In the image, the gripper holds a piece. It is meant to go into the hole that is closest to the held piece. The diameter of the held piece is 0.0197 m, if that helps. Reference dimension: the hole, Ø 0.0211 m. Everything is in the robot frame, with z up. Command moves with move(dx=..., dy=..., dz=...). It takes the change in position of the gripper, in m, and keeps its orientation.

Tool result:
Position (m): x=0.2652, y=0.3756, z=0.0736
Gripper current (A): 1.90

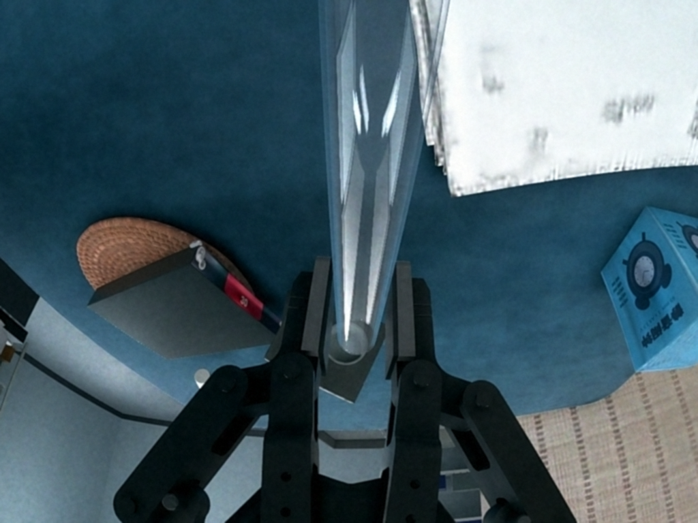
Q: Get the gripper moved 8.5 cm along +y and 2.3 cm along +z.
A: move(dx=0.0000, dy=0.0850, dz=0.0230)
